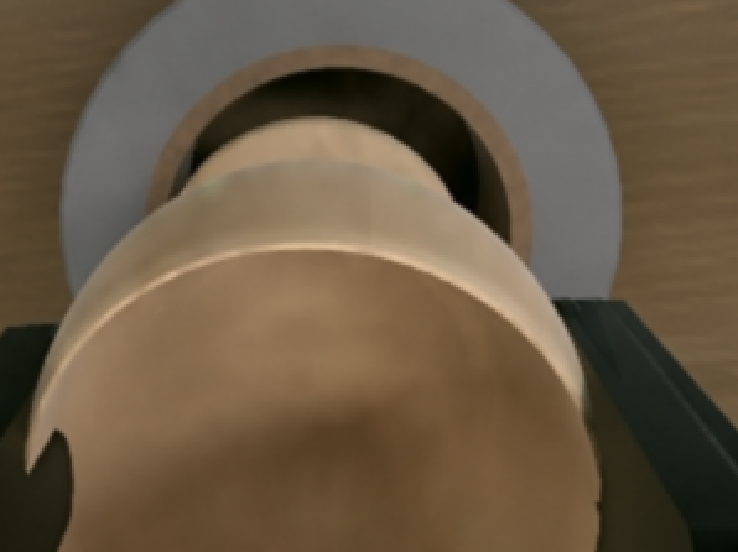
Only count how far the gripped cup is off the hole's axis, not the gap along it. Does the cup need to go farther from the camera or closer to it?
Closer to the camera, by 3.1 mm.
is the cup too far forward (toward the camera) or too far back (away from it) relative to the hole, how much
too far back, 3.1 mm
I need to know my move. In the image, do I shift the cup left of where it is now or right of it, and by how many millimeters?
Right of it, 3.1 mm
